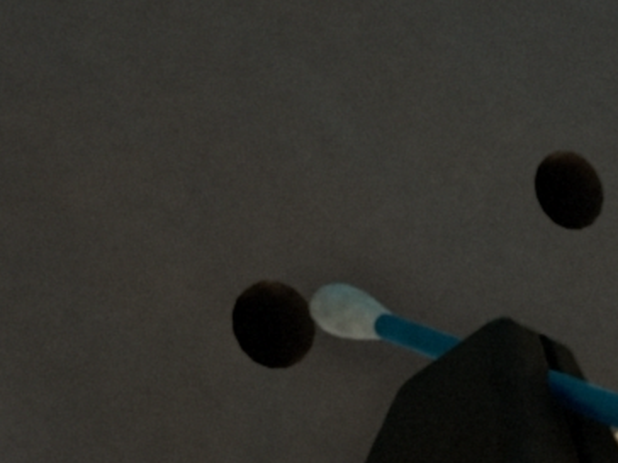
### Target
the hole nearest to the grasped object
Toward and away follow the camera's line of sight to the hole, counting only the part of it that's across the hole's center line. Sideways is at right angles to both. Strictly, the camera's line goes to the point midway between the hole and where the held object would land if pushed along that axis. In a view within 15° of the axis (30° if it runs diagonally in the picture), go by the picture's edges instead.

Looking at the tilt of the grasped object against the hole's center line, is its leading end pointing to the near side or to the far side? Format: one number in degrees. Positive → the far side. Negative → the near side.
+14
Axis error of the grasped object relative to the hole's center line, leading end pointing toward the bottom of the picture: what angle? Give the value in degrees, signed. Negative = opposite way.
-17
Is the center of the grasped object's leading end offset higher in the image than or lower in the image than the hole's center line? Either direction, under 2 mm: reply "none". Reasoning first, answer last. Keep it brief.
Leading end at (324, 303), hole at (274, 324)
Gap along the axis ≈ 10.5 mm
Pushed straight in, it lands at (278, 328)
Its miss has a component of 5.4 px toward the bottom of the picture
Scale that way ≈ 10.03 px/mm
Offset = 5.4 / 10.03 = 0.5 mm
Answer: none
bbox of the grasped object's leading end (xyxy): [304, 282, 343, 324]
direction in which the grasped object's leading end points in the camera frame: [-0.40, -0.20, 0.90]
